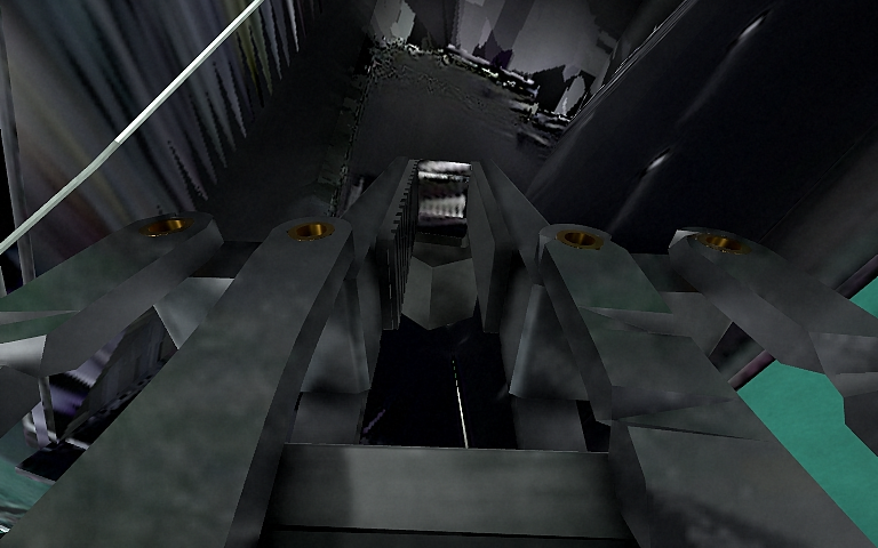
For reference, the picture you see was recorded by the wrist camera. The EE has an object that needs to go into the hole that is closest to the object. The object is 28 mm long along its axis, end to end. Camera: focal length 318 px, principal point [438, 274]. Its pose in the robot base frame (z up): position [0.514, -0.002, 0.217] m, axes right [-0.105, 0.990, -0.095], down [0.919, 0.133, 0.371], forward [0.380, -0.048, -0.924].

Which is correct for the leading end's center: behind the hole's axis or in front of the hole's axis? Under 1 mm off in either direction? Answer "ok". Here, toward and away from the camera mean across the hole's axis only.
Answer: ok
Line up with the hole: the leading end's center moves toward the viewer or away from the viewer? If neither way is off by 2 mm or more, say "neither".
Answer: neither
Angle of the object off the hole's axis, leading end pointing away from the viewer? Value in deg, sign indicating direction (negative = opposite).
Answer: 5.7
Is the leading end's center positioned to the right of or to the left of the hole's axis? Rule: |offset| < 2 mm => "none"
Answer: none
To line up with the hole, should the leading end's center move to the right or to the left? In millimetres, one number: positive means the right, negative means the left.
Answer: -0.2
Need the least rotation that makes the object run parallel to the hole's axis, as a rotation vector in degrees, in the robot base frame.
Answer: [0, -6, 1]
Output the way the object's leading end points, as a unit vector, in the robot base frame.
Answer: [0.89, -0.02, -0.45]
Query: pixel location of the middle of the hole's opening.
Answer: [439, 232]
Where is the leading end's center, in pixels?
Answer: [440, 228]
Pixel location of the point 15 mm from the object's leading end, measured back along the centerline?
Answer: [443, 195]
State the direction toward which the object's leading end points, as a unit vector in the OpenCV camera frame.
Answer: [-0.08, 0.65, 0.75]
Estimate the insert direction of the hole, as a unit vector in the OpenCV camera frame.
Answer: [-0.06, 0.73, 0.68]
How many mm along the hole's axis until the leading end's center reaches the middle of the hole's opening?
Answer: 2.5 mm
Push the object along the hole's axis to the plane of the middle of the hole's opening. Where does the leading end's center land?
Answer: [439, 233]
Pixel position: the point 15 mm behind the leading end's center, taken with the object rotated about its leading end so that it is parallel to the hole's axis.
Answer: [443, 192]
